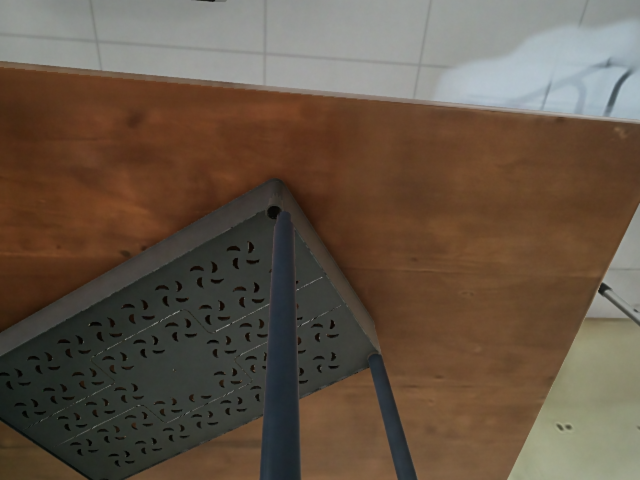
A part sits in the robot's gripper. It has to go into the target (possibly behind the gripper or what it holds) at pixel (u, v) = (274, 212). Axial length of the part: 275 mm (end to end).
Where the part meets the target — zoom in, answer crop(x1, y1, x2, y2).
crop(220, 160, 320, 260)
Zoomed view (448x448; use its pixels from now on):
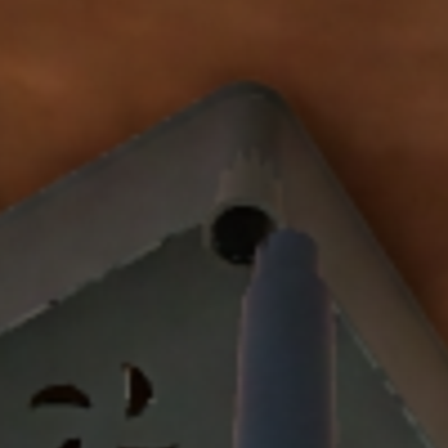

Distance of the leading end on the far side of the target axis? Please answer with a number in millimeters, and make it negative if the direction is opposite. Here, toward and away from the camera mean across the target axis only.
-4.3

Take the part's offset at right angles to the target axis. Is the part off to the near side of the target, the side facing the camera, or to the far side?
near

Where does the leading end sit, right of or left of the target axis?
Right
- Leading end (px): (288, 260)
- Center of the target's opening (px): (244, 235)
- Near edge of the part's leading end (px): (288, 229)
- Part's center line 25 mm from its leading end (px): (287, 326)
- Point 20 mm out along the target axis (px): (243, 282)
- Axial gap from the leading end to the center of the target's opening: 19.4 mm
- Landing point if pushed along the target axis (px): (287, 216)
